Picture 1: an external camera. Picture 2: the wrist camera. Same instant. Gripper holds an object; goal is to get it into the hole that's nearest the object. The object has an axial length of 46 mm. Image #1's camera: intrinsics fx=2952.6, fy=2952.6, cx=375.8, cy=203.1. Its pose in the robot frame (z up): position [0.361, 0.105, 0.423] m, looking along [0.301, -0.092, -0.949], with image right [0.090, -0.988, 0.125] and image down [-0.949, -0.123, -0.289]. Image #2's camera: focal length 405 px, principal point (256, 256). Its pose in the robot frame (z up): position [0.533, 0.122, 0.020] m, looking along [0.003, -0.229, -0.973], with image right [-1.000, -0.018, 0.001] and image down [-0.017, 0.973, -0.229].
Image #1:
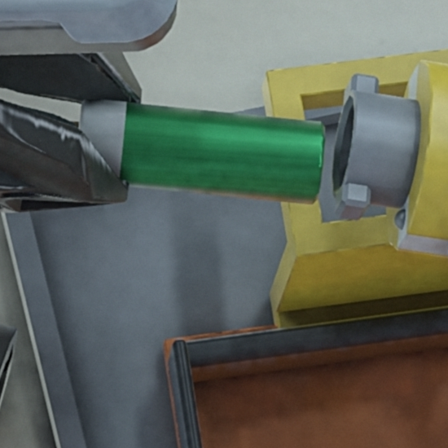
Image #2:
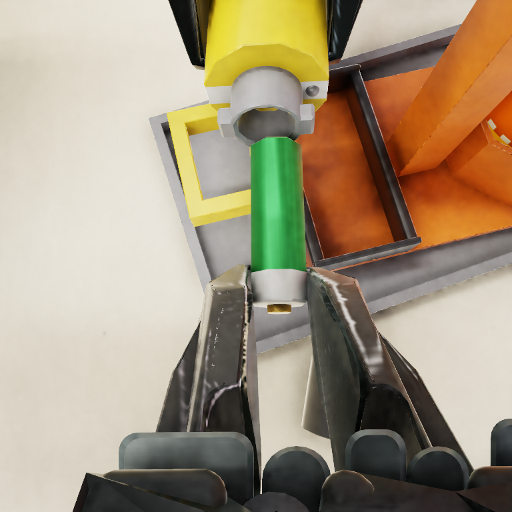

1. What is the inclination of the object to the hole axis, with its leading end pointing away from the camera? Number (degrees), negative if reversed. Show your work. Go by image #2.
If it were straight, the object would be seen about 57° from end-on
It's seen about 62° from end-on
Its tail end leans 62 - 57 = 5° further from the camera, so its leading end points nearer to the camera
=> -5

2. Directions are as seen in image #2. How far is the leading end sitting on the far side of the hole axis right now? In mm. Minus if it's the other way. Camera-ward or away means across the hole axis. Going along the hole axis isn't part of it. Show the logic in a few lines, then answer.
Image #2: leading end at (275, 148), hole at (266, 129)
Image #1: leading end at (320, 163), hole at (343, 144)
Let g be the gap along the axis, d the offset away from image #2's camera, and s the offset to the right in image #2
s ≈ 2.6 mm
In image #2 it looks 5.1 mm out along the axis: 0.81 g + 0.58 d - 0.01 s = 5.1
In image #1 it looks 3.5 mm out along the axis: 0.99 g + 0.15 d - 0.06 s = 3.5
Solving: g = 3.0 mm, d = 4.7 mm
=> 4.7

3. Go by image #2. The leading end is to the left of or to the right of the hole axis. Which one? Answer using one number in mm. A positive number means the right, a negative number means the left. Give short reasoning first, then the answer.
Leading end at (275, 148), hole at (266, 129)
Gap along the axis ≈ 3.0 mm
Pushed straight in, it lands at (275, 139)
Its miss has a component of 9.5 px to the right
Scale that way ≈ 3.61 px/mm
Offset = 9.5 / 3.61 = 2.6 mm
=> 2.6
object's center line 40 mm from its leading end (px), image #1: (100, 141)
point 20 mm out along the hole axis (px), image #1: (234, 127)
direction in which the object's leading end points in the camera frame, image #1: [0.99, 0.10, 0.10]
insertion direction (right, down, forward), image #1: [0.97, 0.15, 0.17]
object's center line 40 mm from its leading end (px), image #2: (278, 289)
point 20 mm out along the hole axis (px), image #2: (265, 195)
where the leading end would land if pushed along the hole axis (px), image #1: (336, 166)

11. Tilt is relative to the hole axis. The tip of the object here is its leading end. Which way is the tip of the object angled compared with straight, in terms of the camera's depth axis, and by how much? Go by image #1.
Toward the camera, 4°

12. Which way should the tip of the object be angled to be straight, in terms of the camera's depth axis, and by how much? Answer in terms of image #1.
Away from the camera, 4°
